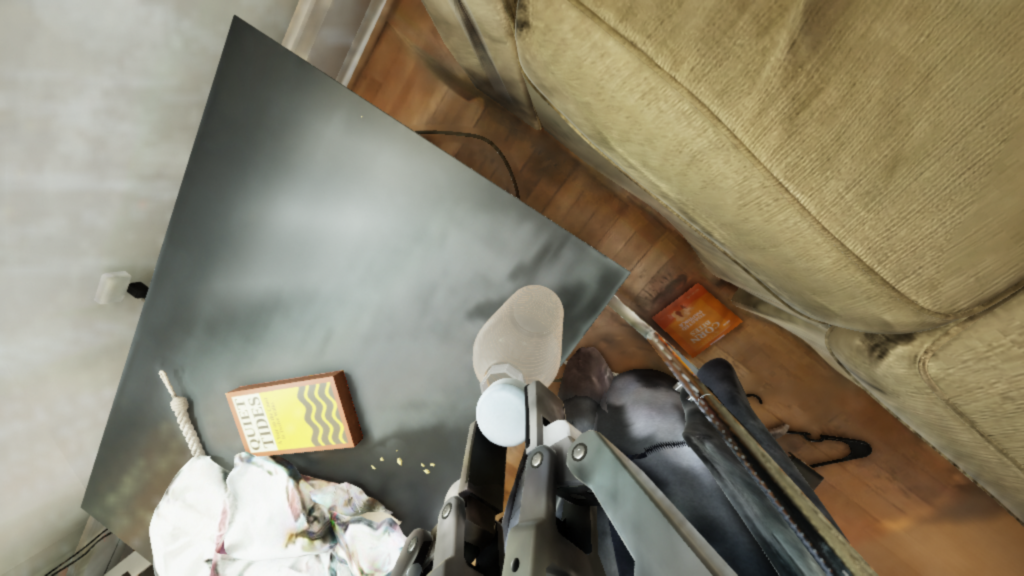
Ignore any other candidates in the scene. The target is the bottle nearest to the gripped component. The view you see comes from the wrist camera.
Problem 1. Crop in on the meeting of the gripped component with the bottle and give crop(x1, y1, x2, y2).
crop(440, 340, 560, 460)
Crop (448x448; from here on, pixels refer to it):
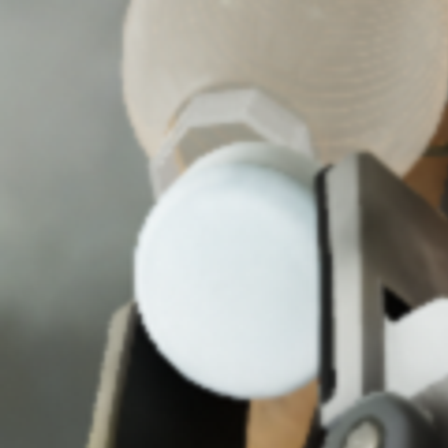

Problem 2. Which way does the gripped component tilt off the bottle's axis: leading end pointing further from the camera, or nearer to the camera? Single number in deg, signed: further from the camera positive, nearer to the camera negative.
11

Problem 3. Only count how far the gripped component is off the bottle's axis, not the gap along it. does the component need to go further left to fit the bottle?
yes

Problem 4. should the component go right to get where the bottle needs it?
no
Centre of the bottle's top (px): (228, 189)
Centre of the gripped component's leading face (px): (262, 250)
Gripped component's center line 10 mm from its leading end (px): (247, 276)
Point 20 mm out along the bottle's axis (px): (195, 262)
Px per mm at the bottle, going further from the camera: 6.1
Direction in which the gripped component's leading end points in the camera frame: [0.18, 0.04, 0.98]
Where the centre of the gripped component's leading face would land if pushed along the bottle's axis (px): (275, 210)
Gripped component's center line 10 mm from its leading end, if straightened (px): (247, 291)
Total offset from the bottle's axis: 7.6 mm
